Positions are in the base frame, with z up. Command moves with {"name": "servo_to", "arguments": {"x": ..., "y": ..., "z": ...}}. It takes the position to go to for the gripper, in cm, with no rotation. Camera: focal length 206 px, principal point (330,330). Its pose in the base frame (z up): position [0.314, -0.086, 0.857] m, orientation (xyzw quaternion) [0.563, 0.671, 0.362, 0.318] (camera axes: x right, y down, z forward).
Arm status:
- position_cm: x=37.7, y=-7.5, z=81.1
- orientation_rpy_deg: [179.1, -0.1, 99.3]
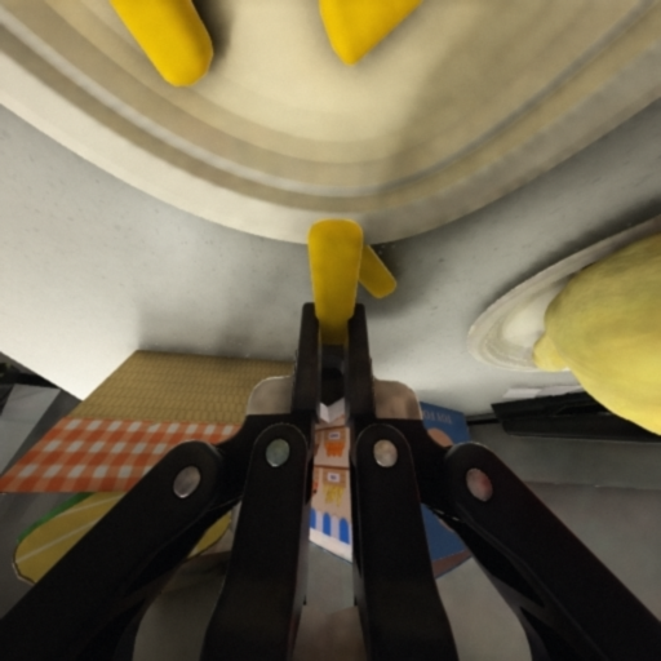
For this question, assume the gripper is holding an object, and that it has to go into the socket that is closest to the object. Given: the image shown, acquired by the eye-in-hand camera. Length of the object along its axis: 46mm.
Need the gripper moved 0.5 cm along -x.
{"name": "servo_to", "arguments": {"x": 37.2, "y": -7.5, "z": 81.1}}

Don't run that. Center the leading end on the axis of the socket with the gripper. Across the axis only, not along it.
{"name": "servo_to", "arguments": {"x": 37.7, "y": -7.8, "z": 81.9}}
